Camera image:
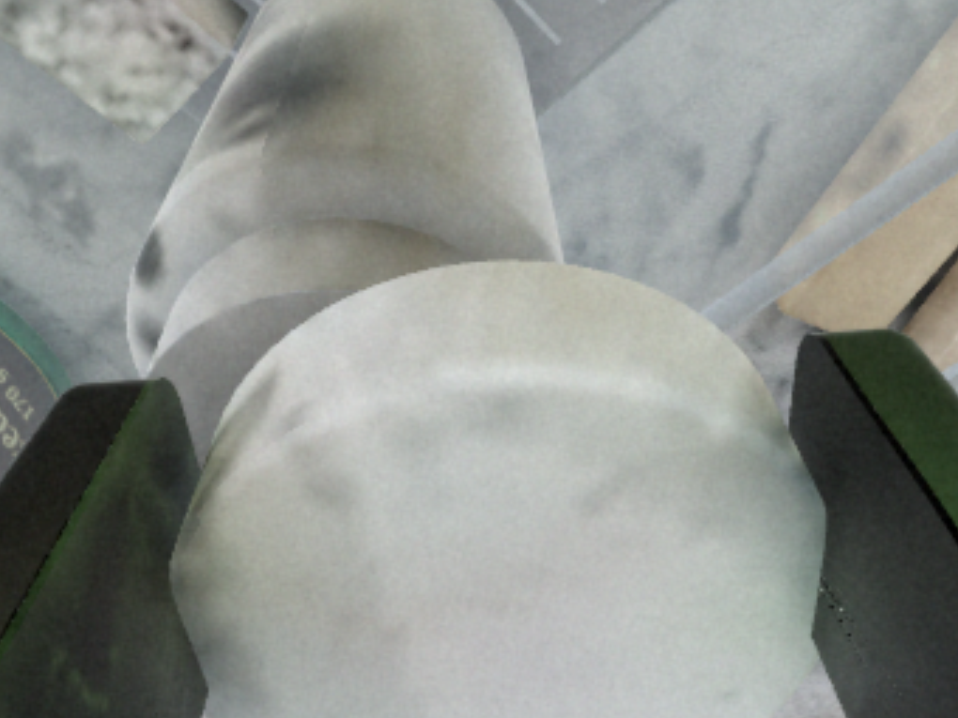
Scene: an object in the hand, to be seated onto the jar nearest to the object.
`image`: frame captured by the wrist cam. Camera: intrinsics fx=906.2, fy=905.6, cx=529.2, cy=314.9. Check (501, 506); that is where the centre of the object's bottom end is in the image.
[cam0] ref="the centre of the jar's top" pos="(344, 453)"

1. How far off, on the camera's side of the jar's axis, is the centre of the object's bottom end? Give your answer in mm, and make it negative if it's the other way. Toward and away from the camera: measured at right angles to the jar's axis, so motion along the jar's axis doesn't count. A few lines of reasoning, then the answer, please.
Leading end at (501, 506), jar at (344, 453)
Gap along the axis ≈ 16.4 mm
Pushed straight on, it lands at (492, 377)
Its miss has a component of 78.3 px towards the camera
Scale that way ≈ 7.45 px/mm
Offset = 78.3 / 7.45 = 10.5 mm
=> 10.5
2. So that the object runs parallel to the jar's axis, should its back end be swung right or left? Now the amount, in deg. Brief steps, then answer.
Leading end at (501, 506)
10 mm back along its center line: (507, 602)
If it were straight, that would be at (509, 609)
The difference has a component of 2.2 px left
At about 13.58 px/mm, that's 2.2 / 13.58 = 0.2 mm
Its back end leans asin(0.2 / 10) = 1° that way, so its leading end points right
=> right, 1°
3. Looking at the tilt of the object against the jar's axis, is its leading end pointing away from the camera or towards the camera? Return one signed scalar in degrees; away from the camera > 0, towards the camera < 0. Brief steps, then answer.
If it were straight, the object would be seen about 48° from end-on
It's seen about 44° from end-on
Its back end leans 48 - 44 = 4° towards the camera, so its leading end points away from the camera
=> 4
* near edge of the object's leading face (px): (527, 254)
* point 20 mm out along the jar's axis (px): (323, 623)
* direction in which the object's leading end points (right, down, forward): [-0.07, -0.53, 0.85]
